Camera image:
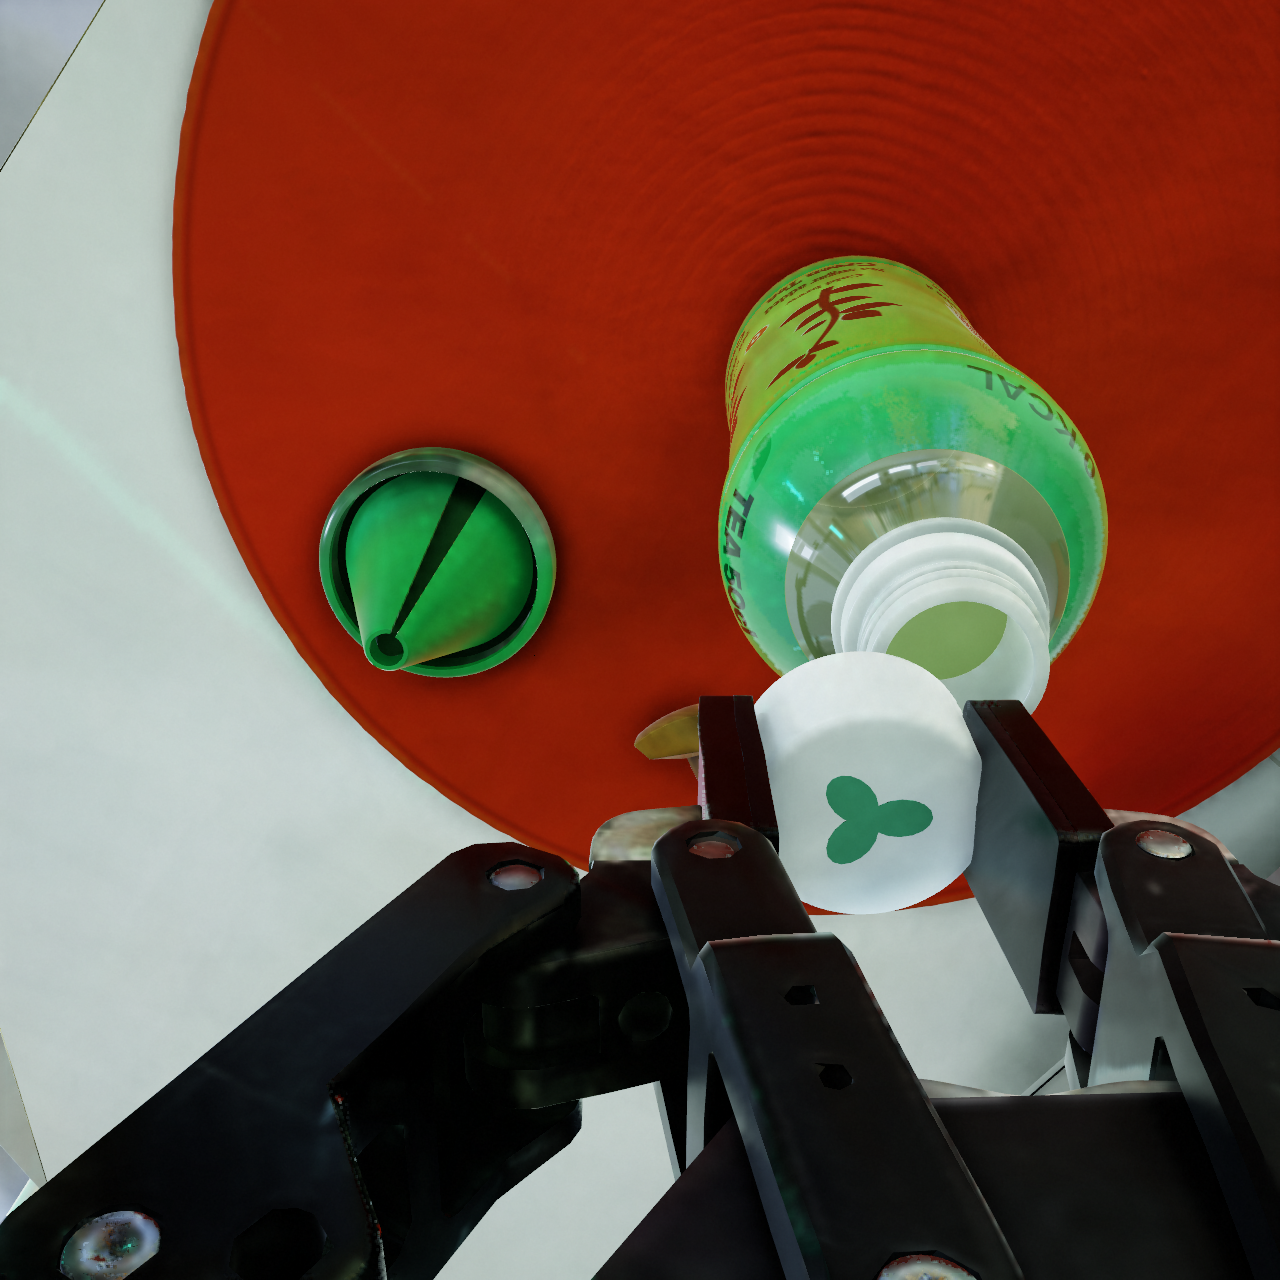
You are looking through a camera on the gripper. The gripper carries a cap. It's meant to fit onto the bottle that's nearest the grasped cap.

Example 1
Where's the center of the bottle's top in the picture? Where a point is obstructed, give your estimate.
(958, 672)

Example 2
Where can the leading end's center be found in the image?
(851, 750)

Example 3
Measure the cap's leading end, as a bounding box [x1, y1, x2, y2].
[736, 648, 966, 845]

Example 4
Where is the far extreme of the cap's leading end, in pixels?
(877, 841)

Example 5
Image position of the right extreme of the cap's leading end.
(963, 719)

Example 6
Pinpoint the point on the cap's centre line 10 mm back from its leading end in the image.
(862, 791)

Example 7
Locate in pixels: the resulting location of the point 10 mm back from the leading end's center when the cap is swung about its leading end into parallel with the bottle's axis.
(857, 787)

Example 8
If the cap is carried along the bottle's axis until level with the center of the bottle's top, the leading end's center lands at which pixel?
(843, 707)

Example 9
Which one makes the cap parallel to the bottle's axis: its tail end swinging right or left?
left

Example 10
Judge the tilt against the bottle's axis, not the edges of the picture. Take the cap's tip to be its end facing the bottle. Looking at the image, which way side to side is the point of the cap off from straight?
Left

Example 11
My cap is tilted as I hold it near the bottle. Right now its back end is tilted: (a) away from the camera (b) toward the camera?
a

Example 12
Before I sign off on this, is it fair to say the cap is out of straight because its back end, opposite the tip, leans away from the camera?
Yes

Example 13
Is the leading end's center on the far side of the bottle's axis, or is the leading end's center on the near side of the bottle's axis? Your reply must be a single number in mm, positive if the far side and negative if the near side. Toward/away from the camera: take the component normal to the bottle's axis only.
0.9

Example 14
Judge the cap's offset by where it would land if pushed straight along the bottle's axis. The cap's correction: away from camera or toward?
Toward the camera.

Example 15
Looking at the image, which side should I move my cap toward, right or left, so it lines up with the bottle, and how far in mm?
Right, 16.6 mm

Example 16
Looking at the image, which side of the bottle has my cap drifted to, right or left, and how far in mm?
Left, 16.6 mm
